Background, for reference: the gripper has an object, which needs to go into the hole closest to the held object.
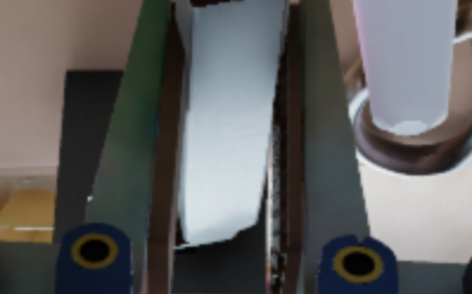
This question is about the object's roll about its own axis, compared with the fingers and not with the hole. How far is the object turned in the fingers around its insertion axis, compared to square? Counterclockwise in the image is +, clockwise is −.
15°
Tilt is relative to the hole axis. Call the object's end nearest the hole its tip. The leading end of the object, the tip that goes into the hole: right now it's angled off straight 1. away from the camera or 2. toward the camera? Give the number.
1
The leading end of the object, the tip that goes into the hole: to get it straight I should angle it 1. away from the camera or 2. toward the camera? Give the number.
2
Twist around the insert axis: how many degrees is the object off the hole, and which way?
13°, counterclockwise
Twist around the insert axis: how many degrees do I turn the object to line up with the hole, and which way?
13°, clockwise
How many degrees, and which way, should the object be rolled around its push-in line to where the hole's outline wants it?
13° clockwise.
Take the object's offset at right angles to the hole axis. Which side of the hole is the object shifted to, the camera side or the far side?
The camera side, 2.2 mm.
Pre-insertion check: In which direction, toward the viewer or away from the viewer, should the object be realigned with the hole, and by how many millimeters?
Away from the viewer, 2.2 mm
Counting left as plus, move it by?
15.3 mm
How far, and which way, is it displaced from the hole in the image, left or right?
15.3 mm right
